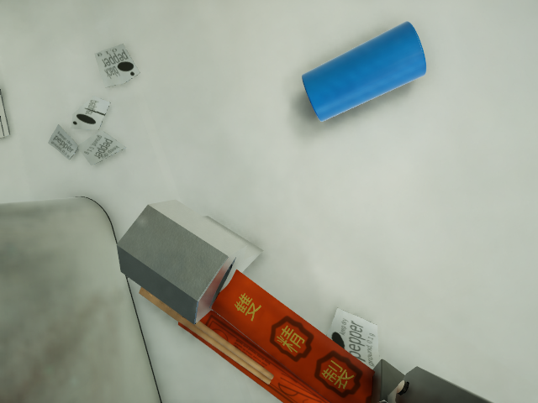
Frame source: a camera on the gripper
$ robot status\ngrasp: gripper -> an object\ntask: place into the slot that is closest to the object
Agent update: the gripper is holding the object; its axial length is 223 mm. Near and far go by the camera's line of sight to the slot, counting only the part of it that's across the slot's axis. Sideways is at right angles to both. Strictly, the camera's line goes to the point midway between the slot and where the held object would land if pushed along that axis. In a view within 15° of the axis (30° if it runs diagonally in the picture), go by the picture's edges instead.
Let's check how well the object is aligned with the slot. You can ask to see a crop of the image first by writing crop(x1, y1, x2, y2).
crop(170, 173, 400, 403)
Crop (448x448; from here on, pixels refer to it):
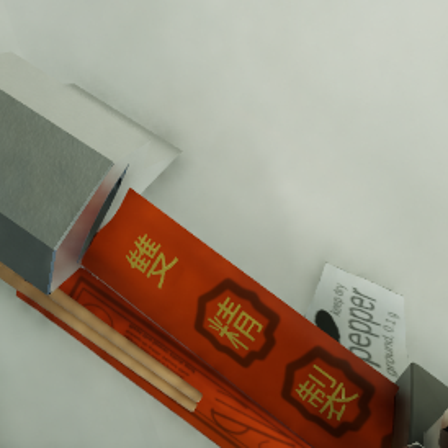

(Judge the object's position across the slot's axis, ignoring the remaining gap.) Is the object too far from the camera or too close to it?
Too far from the camera, by 5.1 mm.

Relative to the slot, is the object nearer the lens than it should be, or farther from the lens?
Farther

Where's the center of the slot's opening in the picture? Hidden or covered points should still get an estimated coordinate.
(101, 214)

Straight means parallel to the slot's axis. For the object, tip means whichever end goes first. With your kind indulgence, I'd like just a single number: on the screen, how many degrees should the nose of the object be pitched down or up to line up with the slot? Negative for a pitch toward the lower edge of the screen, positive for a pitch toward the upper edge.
-3°

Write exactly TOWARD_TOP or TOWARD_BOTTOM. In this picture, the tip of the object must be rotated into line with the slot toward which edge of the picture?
TOWARD_BOTTOM

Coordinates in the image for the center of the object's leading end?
(102, 225)

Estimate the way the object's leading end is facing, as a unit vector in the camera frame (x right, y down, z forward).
[-0.81, -0.54, 0.23]

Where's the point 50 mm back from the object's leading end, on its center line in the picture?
(257, 345)

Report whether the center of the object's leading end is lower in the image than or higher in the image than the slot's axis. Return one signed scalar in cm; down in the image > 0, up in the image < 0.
0.21

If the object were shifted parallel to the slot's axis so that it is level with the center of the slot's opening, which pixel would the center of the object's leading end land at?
(100, 223)

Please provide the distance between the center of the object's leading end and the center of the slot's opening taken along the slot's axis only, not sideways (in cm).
0.07 cm
